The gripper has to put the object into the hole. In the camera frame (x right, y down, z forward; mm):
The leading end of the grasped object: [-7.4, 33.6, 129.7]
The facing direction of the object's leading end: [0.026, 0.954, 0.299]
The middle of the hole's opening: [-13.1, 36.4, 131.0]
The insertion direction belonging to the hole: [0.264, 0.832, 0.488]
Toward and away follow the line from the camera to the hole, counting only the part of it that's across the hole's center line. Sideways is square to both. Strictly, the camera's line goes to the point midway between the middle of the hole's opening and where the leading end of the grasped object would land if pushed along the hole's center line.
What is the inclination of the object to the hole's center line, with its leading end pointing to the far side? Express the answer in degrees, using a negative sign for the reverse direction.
-7.7

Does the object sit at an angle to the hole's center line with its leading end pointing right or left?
left

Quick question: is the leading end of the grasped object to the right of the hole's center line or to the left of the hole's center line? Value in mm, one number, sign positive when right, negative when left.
6.1
